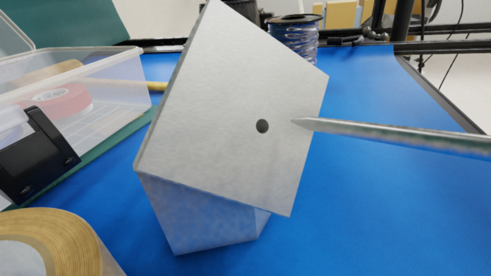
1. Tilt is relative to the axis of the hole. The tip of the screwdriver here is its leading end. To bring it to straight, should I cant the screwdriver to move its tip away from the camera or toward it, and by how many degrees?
Tip away from the camera, 3°

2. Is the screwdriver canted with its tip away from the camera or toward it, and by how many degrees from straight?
Tip toward the camera, 3°

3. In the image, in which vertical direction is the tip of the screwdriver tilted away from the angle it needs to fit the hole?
Up

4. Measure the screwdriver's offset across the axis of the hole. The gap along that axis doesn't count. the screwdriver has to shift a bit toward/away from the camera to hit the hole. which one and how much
toward, 9 mm
